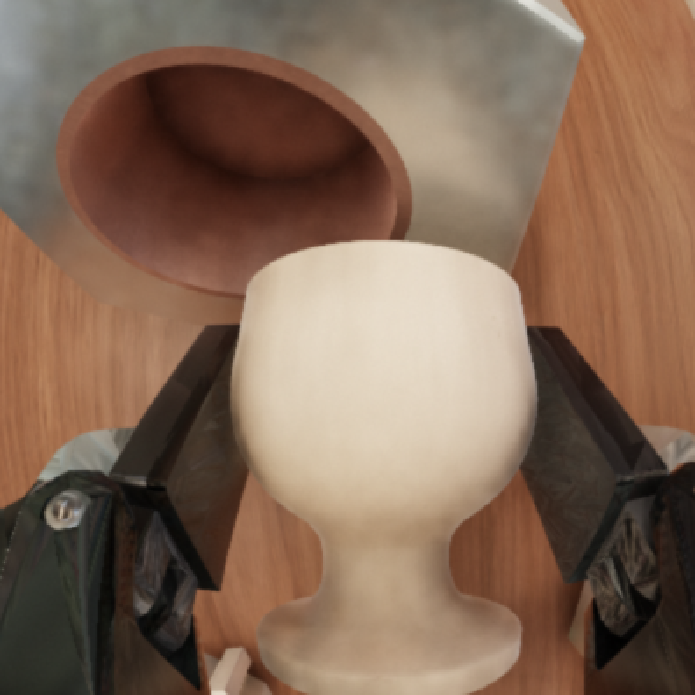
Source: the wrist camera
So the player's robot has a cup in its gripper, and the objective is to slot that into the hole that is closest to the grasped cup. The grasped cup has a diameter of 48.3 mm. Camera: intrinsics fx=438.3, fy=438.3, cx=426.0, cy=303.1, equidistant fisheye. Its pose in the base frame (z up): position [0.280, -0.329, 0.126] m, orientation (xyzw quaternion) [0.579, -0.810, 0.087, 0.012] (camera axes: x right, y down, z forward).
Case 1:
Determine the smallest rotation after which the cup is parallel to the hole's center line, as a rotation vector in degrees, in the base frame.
[2, 6, 0]
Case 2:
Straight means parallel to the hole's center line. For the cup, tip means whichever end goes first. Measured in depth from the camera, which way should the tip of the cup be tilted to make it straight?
Away from the camera
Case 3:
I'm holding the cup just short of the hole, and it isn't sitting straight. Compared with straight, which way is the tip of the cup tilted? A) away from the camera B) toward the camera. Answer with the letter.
B
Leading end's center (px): (383, 305)
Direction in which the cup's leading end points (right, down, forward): [-0.03, -0.93, 0.36]
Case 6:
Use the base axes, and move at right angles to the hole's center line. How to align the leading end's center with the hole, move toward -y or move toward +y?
+y
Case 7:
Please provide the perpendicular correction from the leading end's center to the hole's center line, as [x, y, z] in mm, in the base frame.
[14.2, 19.9, 18.2]
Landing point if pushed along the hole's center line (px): (383, 283)
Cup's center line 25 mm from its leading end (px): (383, 455)
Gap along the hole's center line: 4.4 mm
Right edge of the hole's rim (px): (391, 232)
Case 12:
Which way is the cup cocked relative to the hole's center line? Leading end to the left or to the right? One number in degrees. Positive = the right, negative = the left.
-1
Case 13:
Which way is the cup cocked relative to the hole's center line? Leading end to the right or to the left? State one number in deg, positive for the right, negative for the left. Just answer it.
-1
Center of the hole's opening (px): (224, 212)
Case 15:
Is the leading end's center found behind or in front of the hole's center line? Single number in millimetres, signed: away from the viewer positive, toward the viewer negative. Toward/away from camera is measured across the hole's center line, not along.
14.9
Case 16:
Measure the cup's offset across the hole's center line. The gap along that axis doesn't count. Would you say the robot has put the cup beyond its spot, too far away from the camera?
Yes
